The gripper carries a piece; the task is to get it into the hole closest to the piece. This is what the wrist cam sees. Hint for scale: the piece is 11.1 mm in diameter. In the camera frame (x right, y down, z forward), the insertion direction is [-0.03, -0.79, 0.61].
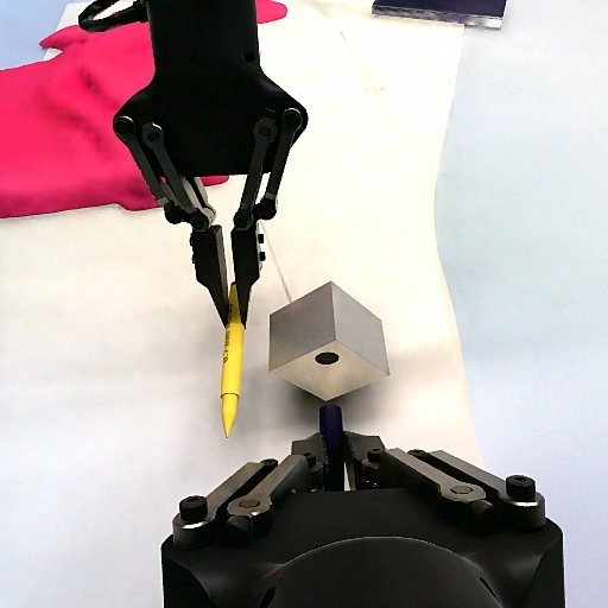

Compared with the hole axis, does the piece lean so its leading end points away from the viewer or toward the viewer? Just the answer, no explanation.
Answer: Toward

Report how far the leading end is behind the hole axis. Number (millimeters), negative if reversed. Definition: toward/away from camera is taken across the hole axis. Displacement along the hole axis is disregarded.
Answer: +3.1

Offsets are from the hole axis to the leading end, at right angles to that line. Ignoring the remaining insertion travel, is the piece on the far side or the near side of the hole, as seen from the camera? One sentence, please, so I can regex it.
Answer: It is on the far side.

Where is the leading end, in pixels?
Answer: (329, 408)

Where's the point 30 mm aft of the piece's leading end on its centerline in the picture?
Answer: (334, 474)

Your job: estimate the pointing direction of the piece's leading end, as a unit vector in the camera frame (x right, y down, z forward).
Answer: [-0.04, -0.87, 0.49]

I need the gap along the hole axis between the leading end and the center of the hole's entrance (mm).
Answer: 25.5 mm

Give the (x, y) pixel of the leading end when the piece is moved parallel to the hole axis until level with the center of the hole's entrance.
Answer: (326, 361)

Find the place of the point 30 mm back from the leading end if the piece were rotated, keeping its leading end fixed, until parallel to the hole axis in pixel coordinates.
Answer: (334, 472)
